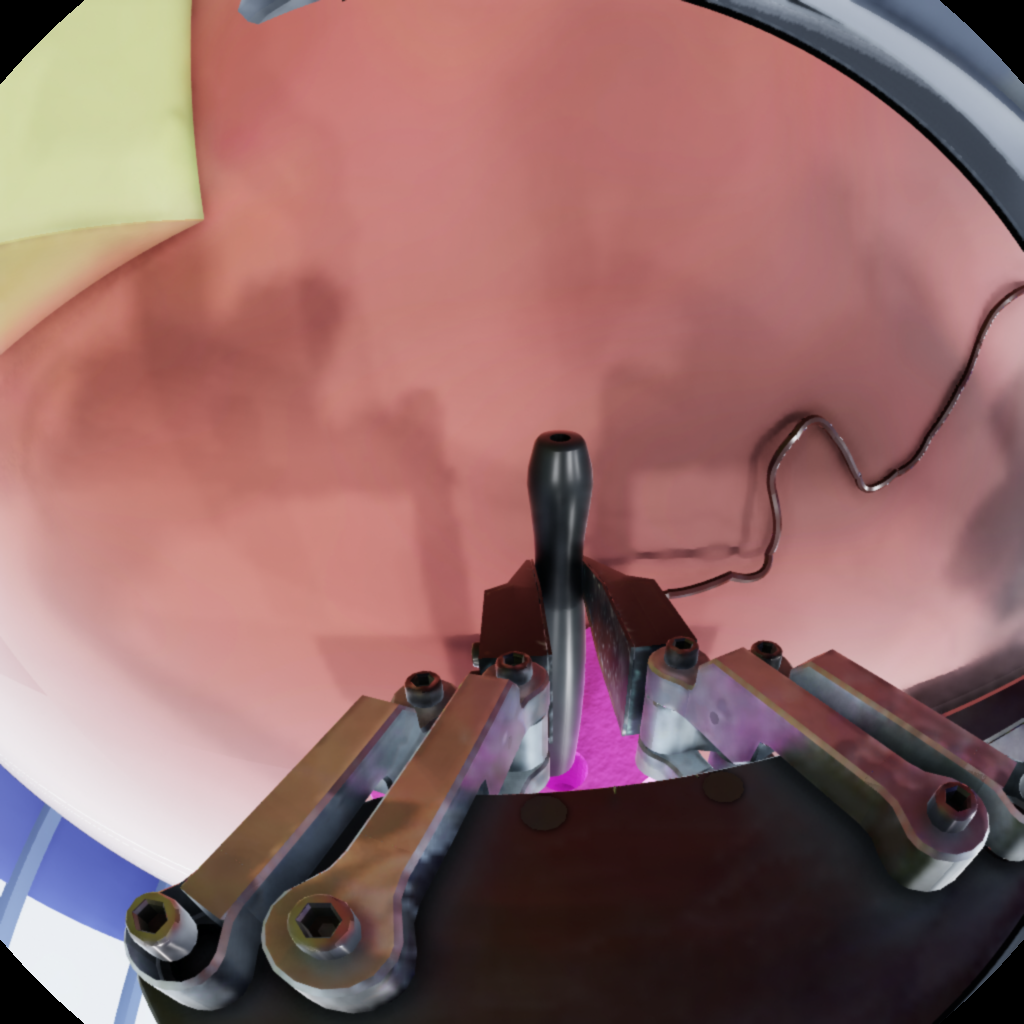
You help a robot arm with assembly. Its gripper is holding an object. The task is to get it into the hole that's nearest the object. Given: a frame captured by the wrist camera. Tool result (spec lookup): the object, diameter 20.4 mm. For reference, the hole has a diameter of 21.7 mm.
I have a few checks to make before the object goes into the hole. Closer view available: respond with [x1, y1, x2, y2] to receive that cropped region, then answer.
[440, 600, 640, 800]
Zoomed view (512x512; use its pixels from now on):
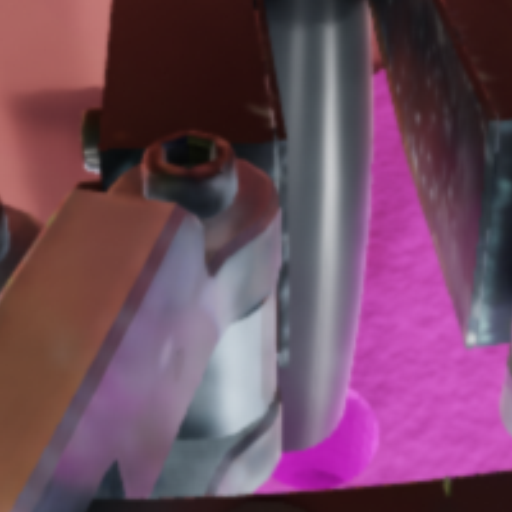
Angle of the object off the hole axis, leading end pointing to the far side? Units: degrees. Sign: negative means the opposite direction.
0
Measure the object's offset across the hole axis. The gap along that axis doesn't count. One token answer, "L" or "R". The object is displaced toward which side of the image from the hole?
L
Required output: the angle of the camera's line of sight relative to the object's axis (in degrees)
28°
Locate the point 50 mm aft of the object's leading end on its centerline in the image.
(292,236)
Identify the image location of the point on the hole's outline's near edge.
(311,490)
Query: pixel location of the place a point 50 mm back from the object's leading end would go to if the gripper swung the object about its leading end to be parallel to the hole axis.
(289,236)
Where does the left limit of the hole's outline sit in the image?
(249,431)
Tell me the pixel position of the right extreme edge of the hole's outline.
(379,434)
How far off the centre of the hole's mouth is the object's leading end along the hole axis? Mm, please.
3 mm
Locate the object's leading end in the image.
(286,404)
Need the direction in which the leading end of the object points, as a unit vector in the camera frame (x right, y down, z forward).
[0.05, 0.85, 0.52]
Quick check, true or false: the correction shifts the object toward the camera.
True
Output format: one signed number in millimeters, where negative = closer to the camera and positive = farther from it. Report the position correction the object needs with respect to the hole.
-4
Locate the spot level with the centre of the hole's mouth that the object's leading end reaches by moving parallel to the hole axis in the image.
(285,413)
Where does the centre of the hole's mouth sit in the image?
(314,433)
